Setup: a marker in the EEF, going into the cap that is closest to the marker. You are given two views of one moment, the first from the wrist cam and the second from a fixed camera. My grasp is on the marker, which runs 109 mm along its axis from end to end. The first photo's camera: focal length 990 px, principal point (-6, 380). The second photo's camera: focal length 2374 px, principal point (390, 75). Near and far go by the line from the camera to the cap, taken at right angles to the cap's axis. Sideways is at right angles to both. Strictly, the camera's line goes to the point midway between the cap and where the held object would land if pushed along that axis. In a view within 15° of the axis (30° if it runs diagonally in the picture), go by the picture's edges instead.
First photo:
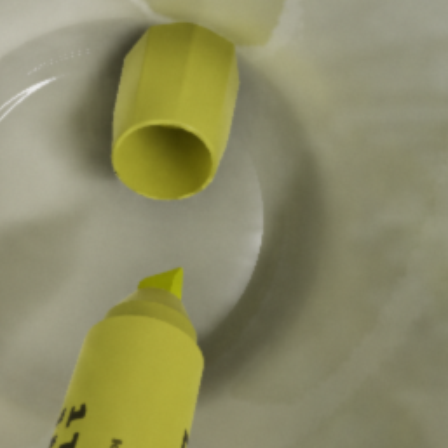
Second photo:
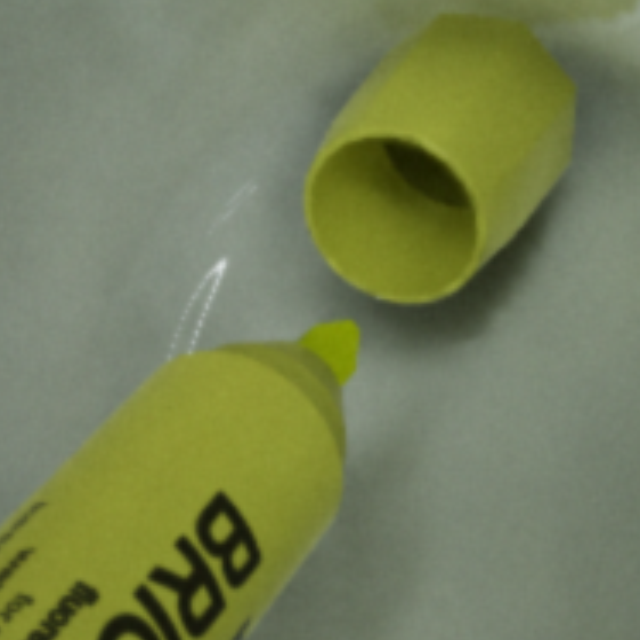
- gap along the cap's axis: 21.2 mm
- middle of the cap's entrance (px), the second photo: (392, 217)
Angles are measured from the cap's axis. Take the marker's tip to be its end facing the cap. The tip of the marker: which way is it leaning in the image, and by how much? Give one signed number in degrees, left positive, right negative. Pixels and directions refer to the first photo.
-3°
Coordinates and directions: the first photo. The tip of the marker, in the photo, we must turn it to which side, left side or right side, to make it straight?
left
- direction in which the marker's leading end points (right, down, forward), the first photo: [0.29, -0.77, 0.56]
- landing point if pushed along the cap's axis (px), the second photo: (433, 211)
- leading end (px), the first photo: (169, 269)
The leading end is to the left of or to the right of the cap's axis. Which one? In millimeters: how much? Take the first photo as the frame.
right, 3.7 mm
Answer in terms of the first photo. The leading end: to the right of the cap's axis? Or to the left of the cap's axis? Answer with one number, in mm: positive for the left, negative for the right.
-3.7
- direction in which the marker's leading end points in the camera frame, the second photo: [0.40, -0.39, 0.83]
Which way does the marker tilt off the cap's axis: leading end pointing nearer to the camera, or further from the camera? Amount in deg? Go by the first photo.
further, 1°
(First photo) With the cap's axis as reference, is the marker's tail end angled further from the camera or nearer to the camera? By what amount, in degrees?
nearer, 1°
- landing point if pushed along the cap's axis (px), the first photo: (187, 168)
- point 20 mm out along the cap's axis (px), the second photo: (301, 335)
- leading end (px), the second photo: (339, 336)
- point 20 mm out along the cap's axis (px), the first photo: (144, 257)
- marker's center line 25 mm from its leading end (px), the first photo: (132, 410)
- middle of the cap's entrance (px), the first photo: (163, 162)
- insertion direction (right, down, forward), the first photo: [0.23, -0.80, 0.56]
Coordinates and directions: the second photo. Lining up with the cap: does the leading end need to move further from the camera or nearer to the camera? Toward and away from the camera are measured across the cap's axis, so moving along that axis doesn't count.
further
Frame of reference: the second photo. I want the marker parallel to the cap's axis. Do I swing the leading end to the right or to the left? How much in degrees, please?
left, 3°
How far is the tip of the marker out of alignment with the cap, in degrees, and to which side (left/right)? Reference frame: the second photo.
3 degrees, right
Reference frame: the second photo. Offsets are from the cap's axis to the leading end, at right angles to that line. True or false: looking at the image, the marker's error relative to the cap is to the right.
True
